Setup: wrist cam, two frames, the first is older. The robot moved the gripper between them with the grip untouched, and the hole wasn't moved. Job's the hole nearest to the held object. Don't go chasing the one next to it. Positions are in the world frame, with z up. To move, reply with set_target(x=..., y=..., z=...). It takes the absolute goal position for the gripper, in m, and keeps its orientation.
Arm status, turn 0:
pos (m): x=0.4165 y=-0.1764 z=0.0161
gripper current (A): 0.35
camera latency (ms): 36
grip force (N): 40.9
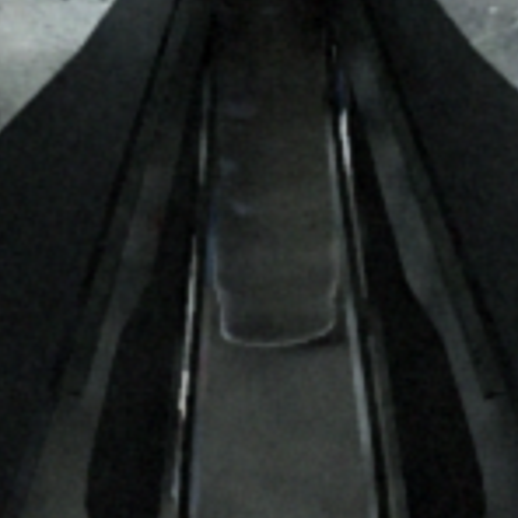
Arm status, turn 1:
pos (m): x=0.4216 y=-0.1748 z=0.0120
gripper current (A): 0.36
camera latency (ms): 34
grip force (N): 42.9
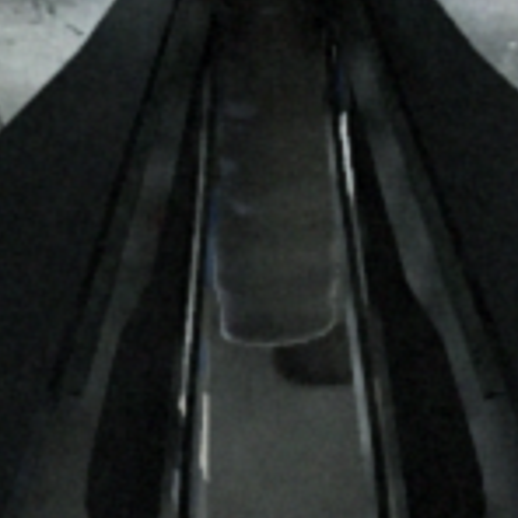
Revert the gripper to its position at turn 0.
set_target(x=0.4165, y=-0.1764, z=0.0161)
